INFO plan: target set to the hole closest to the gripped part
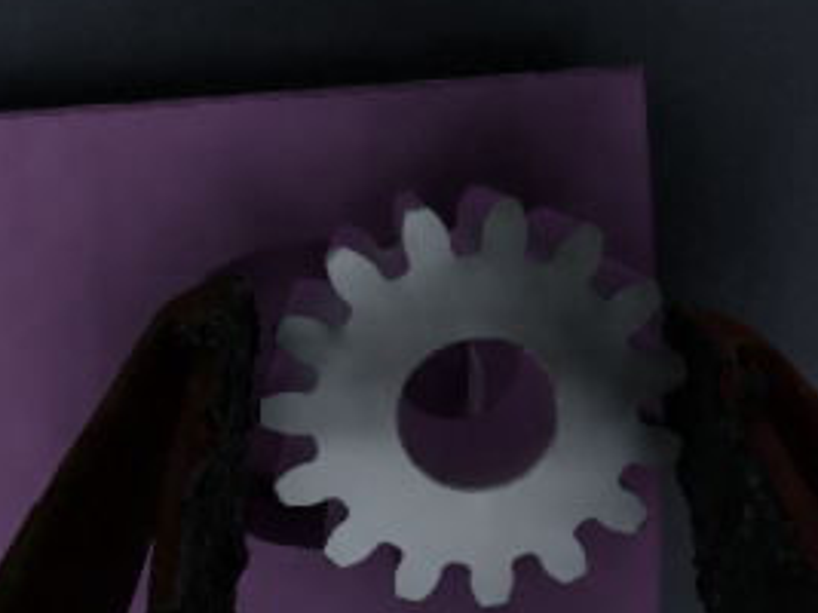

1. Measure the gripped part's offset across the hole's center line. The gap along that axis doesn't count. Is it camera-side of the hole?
Yes.
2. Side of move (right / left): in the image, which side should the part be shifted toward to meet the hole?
Left
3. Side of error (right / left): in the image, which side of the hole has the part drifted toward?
Right
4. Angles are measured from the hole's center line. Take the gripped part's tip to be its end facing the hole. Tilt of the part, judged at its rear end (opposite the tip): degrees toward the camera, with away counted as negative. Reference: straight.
4°
